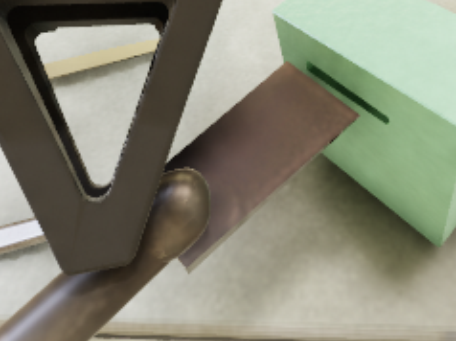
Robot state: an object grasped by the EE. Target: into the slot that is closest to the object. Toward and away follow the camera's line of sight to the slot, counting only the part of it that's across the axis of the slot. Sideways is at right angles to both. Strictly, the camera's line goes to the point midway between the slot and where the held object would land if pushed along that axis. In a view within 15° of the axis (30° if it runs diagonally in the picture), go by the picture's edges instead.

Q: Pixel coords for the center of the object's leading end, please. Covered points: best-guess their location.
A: x=321, y=86
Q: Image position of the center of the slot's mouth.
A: x=344, y=90
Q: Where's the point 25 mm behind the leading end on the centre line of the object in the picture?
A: x=260, y=142
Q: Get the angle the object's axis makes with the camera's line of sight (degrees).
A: 70
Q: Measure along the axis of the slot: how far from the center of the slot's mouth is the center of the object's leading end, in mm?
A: 5.6 mm
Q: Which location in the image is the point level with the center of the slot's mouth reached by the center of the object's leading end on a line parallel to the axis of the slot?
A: x=333, y=75
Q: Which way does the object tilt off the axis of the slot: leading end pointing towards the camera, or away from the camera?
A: towards
